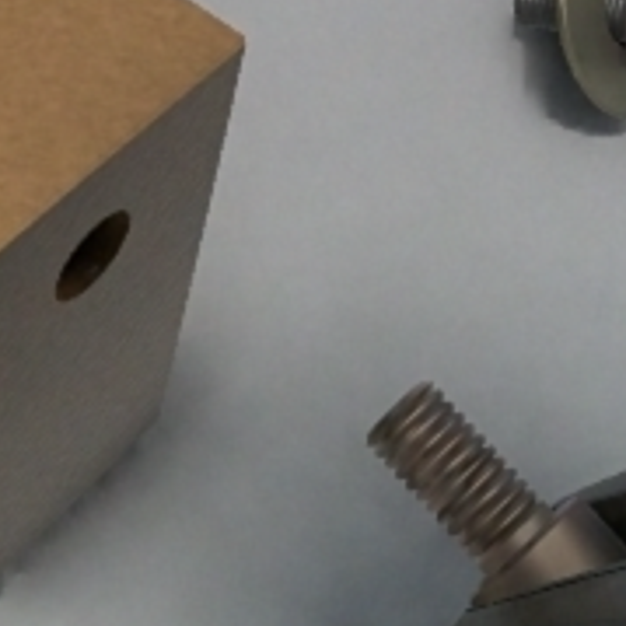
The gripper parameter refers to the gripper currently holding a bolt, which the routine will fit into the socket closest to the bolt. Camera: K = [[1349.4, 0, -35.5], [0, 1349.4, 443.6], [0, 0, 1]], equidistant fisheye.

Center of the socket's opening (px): [93, 256]
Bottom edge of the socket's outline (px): [58, 301]
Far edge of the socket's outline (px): [108, 266]
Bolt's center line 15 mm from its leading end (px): [514, 537]
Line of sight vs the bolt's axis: 86 degrees
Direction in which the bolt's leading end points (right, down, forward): [-0.64, -0.72, 0.27]
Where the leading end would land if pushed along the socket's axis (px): [131, 203]
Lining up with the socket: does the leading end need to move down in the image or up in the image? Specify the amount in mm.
Down, 6.0 mm
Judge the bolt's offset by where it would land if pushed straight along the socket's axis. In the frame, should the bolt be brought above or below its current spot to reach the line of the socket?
Below
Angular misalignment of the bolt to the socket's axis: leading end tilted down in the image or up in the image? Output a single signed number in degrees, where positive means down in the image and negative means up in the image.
-7
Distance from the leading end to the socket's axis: 6.1 mm
